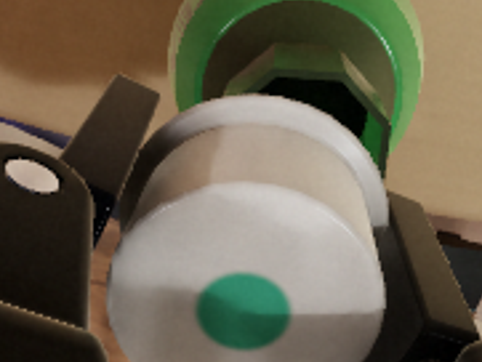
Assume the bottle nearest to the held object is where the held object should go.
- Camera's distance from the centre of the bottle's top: 11.8 cm
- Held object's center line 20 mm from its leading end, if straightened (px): (244, 295)

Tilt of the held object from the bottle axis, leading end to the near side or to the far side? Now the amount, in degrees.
0 degrees
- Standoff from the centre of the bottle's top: 19 mm
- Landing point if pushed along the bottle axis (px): (258, 169)

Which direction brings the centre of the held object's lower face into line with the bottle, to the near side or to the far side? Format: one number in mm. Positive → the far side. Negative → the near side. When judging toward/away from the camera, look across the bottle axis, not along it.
-3

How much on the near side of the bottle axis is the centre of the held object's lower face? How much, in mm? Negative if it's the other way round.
-3
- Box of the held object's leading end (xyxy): [121, 92, 386, 330]
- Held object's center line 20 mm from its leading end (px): (244, 296)
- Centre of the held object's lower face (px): (252, 220)
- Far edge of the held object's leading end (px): (250, 331)
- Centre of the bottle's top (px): (303, 152)

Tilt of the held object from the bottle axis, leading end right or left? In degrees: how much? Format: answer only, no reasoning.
0 degrees

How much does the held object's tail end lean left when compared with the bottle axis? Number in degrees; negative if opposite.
0
